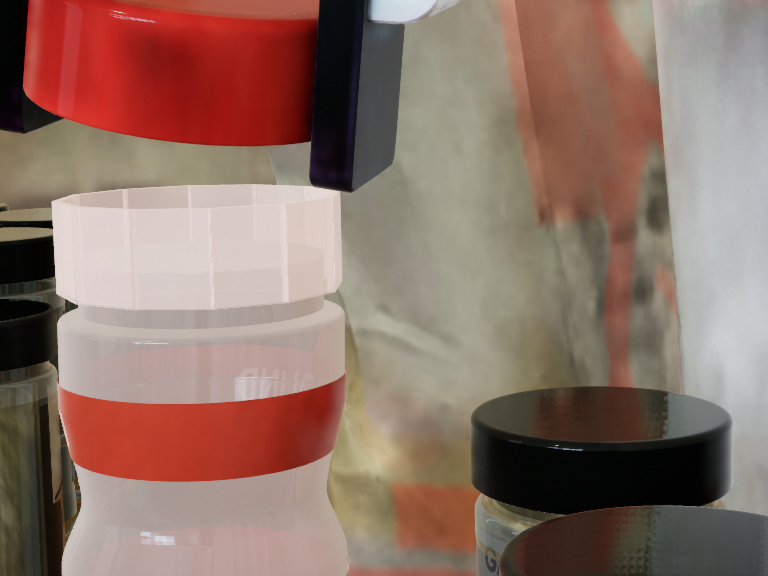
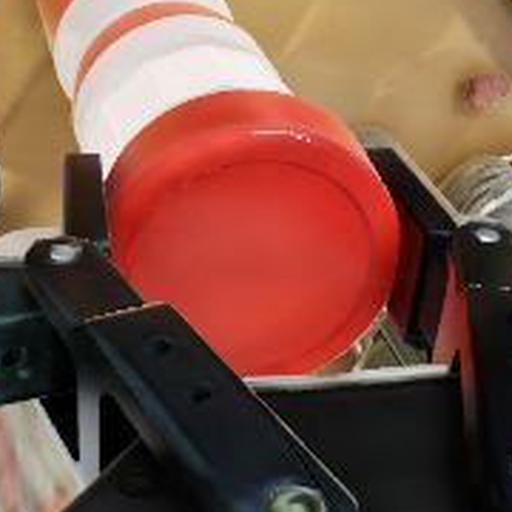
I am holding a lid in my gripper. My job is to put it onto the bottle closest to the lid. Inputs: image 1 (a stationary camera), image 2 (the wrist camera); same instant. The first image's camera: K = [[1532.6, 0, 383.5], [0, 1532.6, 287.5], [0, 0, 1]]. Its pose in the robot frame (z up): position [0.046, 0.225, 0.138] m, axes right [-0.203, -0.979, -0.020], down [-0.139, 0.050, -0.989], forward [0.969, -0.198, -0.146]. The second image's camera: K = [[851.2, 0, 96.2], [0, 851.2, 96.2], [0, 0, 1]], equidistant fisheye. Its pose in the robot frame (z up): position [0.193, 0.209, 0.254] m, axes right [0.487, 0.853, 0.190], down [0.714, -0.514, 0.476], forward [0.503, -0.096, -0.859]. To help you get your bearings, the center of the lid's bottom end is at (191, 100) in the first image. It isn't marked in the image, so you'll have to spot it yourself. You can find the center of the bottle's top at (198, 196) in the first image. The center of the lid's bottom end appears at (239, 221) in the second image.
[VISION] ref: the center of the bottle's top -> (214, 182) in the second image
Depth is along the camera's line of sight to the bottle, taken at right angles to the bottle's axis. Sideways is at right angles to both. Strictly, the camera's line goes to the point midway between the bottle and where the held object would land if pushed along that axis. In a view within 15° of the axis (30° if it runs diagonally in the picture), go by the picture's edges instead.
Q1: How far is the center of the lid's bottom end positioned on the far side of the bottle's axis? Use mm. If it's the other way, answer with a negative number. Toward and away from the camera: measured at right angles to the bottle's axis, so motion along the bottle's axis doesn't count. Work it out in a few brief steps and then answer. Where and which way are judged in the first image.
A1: The first image: leading end at (191, 100), bottle at (198, 196)
The second image: leading end at (239, 221), bottle at (214, 182)
Let g be the gap along the axis, d the offset away from the first image's camera, and s the offset to the right in the first image
s ≈ -0.5 mm
In the first image it looks 15.9 mm out along the axis: 1.0 g + 0.08 d = 15.9
In the second image it looks 8.8 mm out along the axis: 0.64 g + 0.77 d - 0.03 s = 8.8
Solving: g = 16.1 mm, d = -1.9 mm
=> -1.9

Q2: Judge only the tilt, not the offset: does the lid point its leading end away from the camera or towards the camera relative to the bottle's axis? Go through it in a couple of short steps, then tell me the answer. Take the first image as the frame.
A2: If it were straight, the lid would be seen about 89° from end-on
It's seen about 76° from end-on
Its rear end leans 89 - 76 = 13° towards the camera, so its leading end points away from the camera
=> Away
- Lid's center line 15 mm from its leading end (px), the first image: (199, 10)
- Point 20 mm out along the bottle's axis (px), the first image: (193, 76)
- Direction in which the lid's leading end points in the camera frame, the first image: [-0.13, 0.93, 0.35]
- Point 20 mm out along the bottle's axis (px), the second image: (246, 240)
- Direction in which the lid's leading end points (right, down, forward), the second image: [0.02, -0.34, 0.94]
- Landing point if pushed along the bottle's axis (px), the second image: (213, 174)
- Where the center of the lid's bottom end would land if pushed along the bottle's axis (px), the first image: (195, 197)

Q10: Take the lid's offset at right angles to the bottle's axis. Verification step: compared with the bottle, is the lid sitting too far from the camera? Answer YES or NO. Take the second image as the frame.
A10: NO
